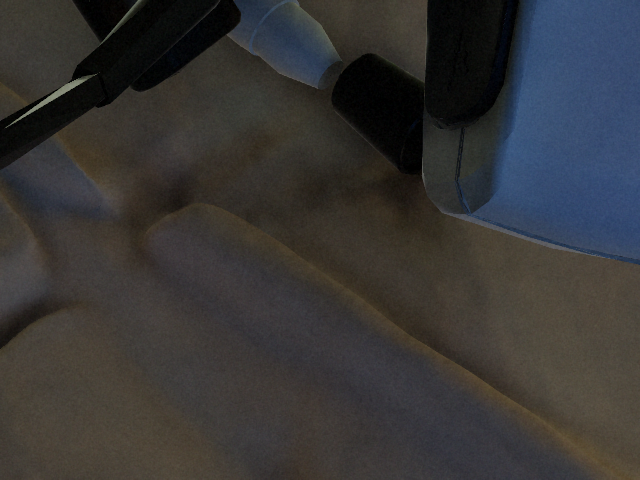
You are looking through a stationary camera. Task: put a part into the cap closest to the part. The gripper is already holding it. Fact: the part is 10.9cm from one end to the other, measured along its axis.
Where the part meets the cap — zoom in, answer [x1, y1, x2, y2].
[190, 0, 440, 250]
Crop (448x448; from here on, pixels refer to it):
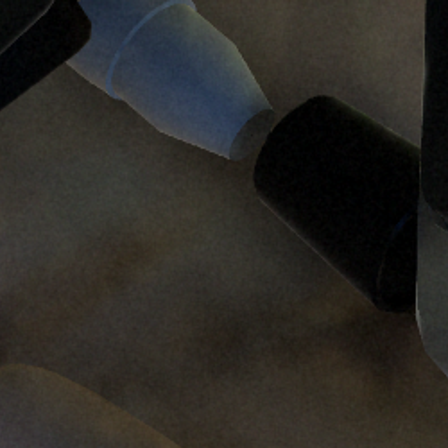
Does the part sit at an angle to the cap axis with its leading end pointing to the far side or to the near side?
far side
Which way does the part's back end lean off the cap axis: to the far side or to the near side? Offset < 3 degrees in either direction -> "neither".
near side
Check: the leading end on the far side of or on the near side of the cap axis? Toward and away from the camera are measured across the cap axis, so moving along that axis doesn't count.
near side
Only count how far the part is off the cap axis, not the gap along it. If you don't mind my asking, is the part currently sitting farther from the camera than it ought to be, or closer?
closer
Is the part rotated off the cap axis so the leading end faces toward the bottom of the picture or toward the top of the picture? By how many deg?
down, 3 degrees
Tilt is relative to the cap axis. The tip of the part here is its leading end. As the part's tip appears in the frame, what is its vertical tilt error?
Tip tilted down
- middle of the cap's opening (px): (298, 148)
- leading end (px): (252, 134)
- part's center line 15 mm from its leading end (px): (168, 63)
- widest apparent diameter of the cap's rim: 118 px
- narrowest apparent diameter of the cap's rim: 59 px
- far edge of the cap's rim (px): (322, 166)
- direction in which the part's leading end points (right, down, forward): [0.70, 0.63, -0.34]
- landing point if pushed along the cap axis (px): (285, 159)
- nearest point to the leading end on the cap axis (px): (265, 123)
